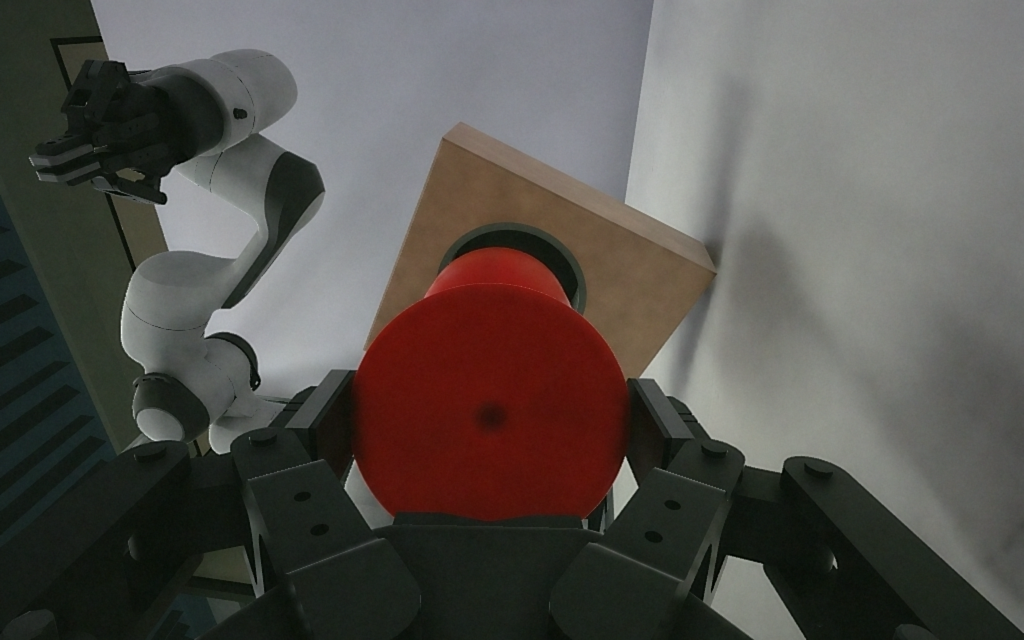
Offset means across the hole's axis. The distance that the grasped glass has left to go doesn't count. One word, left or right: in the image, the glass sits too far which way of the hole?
left
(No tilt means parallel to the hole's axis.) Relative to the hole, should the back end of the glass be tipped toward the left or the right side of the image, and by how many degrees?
Toward the left side, 2 degrees
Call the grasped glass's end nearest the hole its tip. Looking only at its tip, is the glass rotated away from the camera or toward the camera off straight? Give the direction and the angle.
Away from the camera, 22°
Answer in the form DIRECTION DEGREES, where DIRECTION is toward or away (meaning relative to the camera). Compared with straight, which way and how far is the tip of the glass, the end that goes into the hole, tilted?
away 22
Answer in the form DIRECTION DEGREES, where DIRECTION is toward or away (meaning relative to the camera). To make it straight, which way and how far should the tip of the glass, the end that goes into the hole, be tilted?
toward 22
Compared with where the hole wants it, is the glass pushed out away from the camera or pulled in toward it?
Pushed out
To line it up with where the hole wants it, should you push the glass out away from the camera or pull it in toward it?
Pull in
